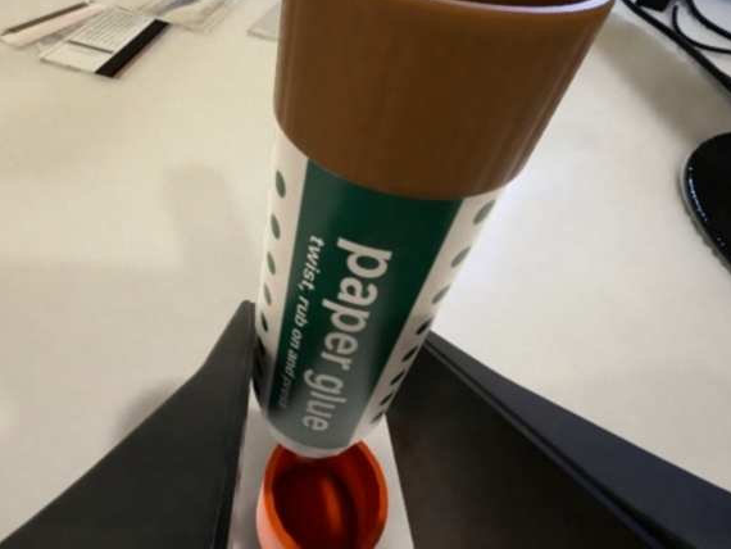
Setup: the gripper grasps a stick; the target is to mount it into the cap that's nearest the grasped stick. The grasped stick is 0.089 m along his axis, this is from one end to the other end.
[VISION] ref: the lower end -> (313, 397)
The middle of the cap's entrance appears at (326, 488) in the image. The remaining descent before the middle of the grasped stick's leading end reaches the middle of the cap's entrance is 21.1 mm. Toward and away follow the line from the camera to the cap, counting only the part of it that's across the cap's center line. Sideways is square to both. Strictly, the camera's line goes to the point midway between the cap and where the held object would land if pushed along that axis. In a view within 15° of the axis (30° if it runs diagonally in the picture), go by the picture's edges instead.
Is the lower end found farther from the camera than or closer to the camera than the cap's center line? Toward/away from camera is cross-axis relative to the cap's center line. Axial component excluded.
farther
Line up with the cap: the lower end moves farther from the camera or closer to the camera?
closer
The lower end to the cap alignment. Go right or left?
right
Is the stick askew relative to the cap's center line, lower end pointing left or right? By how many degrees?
right, 1 deg
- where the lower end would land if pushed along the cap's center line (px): (300, 435)
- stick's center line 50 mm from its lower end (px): (359, 241)
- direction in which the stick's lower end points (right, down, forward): [-0.10, 0.75, 0.65]
